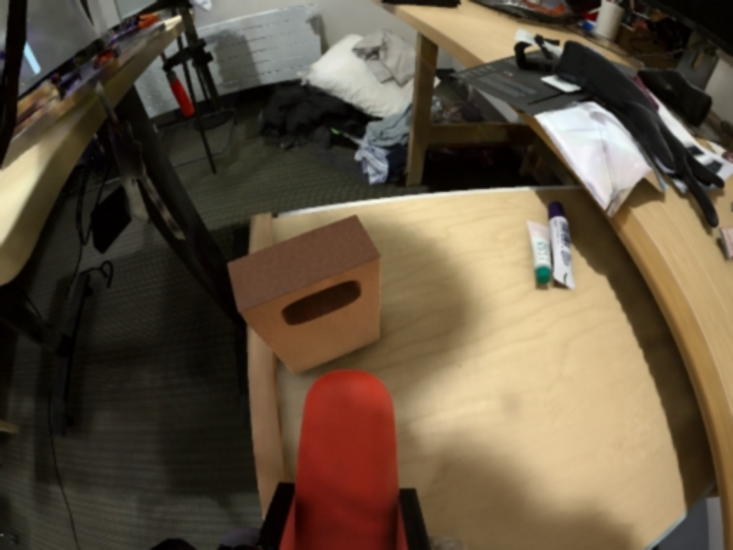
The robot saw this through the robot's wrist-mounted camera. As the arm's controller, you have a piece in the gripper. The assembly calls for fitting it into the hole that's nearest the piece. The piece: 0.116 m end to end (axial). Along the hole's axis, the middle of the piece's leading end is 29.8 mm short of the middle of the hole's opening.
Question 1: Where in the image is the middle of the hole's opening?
[322, 303]
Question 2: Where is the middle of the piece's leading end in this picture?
[350, 370]
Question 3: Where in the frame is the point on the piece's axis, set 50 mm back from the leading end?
[346, 494]
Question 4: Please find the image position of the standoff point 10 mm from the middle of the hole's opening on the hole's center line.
[331, 323]
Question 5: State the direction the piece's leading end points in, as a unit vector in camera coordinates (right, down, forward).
[0.02, -0.92, 0.40]
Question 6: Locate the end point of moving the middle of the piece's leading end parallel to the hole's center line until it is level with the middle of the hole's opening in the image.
[323, 308]
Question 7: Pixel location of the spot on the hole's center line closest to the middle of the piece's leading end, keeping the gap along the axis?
[350, 367]
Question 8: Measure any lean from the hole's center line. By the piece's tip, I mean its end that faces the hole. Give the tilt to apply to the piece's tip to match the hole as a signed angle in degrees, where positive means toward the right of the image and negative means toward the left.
-25.9°
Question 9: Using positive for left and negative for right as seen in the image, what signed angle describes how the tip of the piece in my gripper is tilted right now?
-25.9°
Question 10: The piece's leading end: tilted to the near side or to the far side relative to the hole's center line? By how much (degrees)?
Near side, 7.8 degrees
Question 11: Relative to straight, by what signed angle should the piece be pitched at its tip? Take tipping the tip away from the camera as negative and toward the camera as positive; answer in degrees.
-7.8°
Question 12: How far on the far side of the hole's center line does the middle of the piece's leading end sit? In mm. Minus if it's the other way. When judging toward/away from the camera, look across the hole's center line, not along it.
+5
